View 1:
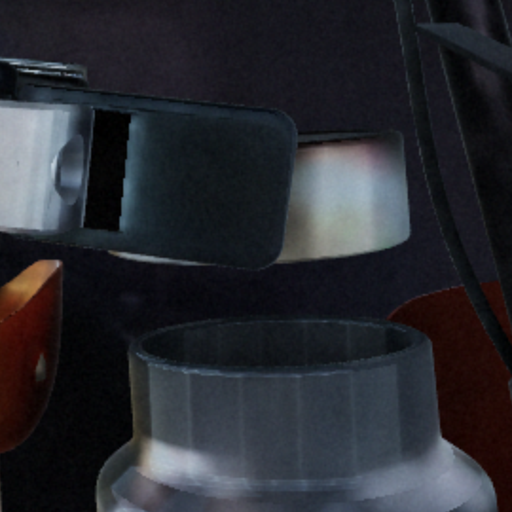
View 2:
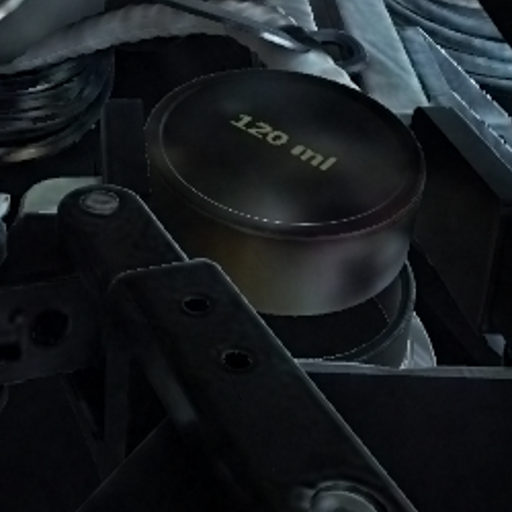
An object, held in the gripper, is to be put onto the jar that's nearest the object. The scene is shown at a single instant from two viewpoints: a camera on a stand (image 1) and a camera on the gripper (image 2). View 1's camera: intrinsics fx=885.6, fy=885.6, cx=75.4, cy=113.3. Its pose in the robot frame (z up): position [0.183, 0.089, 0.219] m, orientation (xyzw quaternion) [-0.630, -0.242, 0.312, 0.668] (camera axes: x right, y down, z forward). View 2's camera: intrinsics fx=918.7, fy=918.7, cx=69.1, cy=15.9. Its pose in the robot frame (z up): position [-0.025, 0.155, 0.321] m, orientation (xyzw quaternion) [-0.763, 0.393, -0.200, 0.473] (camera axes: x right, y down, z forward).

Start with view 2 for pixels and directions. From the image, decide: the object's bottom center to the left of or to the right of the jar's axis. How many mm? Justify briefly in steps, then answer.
Bottom at (271, 214), jar at (289, 268)
Gap along the axis ≈ 15.0 mm
Pushed straight on, it lands at (268, 276)
Its miss has a component of 20.9 px left
Scale that way ≈ 5.43 px/mm
Offset = 20.9 / 5.43 = 3.8 mm
Answer: Left, 3.8 mm
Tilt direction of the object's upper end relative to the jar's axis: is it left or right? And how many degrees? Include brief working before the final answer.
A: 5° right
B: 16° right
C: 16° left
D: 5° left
Bottom at (271, 214)
10 mm back along its center line: (277, 170)
If it were straight, that would be at (273, 170)
The difference has a component of 4.6 px right
At about 5.83 px/mm, that's 4.6 / 5.83 = 0.8 mm
Its upper end leans asin(0.8 / 10) = 5° that way, so its bottom points left
Answer: A
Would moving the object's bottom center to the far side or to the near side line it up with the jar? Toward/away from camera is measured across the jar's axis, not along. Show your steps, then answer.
View 2: bottom at (271, 214), jar at (289, 268)
View 1: bottom at (251, 239), jar at (272, 335)
Let g be the gap along the axis, d the offset away from view 2's camera, and s the offset to the right in view 2
s ≈ -3.9 mm
In view 2 it looks 9.0 mm out along the axis: 0.73 g + 0.69 d + 0.01 s = 9.0
In view 1 it looks -2.0 mm across the axis (right is positive): 0.98 d - 0.18 s = -2.0
Solving: g = 15.0 mm, d = -2.8 mm
Answer: Far side
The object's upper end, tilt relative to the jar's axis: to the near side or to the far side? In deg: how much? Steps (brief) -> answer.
If it were straight, the object would be seen about 50° from end-on
It's seen about 51° from end-on
Its upper end leans 51 - 50 = 1° to the far side, so its bottom points to the near side
Answer: Far side, 1°
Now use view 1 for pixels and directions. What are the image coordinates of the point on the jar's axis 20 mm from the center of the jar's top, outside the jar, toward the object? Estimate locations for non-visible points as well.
(261, 209)
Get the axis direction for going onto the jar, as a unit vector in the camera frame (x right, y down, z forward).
[0.07, 0.99, -0.09]
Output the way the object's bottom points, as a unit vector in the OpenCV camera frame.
[0.08, 1.00, -0.01]
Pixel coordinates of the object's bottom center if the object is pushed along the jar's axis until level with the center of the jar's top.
(259, 331)
